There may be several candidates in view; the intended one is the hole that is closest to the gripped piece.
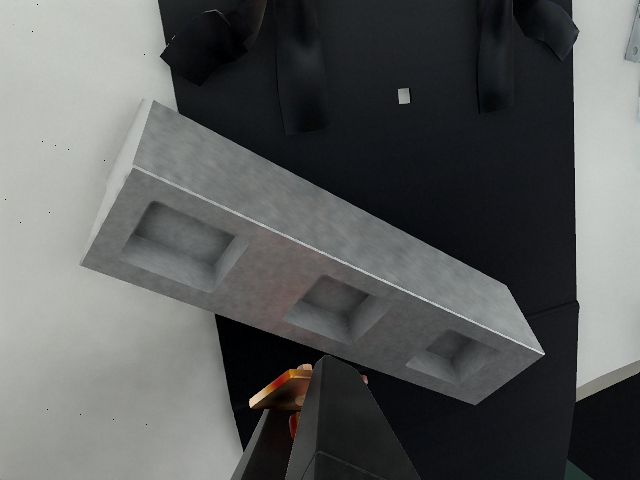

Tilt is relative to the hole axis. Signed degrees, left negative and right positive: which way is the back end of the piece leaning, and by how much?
+4°
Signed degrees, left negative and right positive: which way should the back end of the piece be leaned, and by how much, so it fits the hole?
-4°
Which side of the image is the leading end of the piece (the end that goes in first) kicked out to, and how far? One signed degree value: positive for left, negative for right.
4°
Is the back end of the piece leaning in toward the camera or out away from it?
away
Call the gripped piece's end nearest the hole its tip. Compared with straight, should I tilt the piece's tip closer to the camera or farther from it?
Farther from the camera.
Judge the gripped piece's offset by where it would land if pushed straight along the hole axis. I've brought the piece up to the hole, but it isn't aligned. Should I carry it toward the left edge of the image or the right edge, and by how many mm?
The right edge, 11.5 mm
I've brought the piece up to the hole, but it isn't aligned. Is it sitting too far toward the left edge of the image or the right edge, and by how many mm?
The left edge, 11.5 mm
